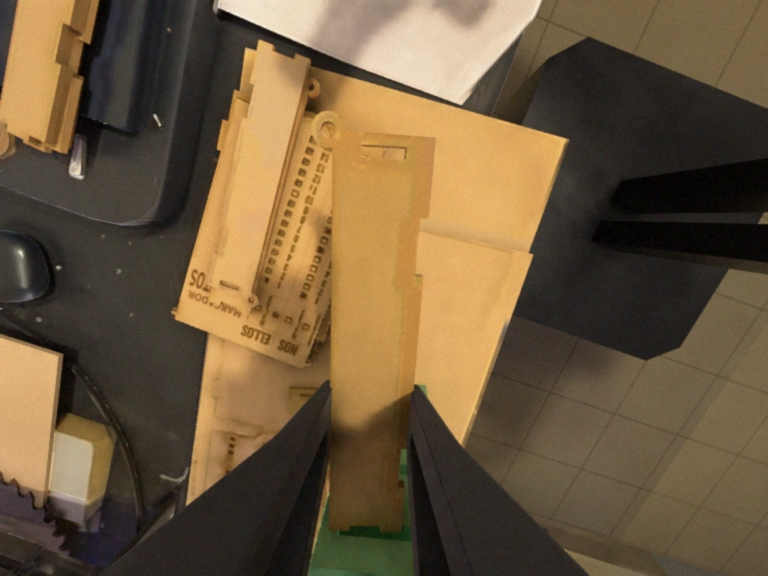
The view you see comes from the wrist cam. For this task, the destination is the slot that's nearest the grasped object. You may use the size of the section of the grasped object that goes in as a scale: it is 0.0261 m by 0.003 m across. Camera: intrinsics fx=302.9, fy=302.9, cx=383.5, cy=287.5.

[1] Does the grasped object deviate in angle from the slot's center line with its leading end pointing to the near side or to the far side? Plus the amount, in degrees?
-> far side, 1°
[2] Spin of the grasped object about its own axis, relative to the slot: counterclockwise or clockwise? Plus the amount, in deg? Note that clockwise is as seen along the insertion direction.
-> counterclockwise, 3°
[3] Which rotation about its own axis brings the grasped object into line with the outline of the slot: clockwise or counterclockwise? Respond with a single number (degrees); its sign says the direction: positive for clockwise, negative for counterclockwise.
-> 3
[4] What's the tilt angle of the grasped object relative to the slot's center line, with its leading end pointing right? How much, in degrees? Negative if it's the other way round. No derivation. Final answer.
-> 0
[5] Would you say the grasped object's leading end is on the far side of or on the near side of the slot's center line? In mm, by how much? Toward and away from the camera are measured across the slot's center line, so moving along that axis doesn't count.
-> near side, 0.4 mm
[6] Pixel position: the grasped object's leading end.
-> [364, 527]
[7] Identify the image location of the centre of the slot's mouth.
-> [377, 530]
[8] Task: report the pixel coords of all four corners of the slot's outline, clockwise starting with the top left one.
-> [339, 518], [416, 526], [417, 542], [336, 534]
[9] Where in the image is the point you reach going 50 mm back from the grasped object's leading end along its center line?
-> [370, 407]
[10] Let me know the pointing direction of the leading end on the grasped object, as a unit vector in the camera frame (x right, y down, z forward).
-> [-0.05, 0.97, 0.25]
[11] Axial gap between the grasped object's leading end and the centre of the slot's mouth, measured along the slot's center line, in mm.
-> 1.5 mm
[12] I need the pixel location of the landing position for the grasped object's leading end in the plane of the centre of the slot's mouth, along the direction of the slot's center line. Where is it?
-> [364, 530]
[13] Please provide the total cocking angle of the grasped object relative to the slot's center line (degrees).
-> 1°
